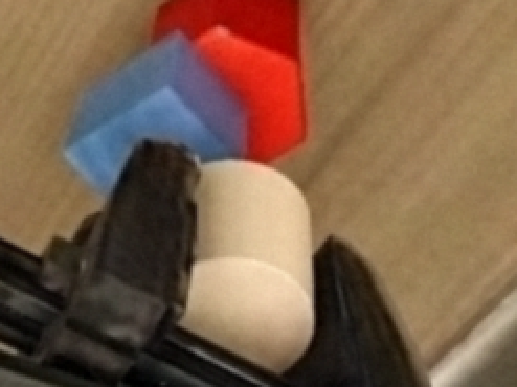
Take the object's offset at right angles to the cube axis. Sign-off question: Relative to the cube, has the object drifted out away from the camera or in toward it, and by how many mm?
In toward the camera, 8.0 mm

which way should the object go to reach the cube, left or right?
left
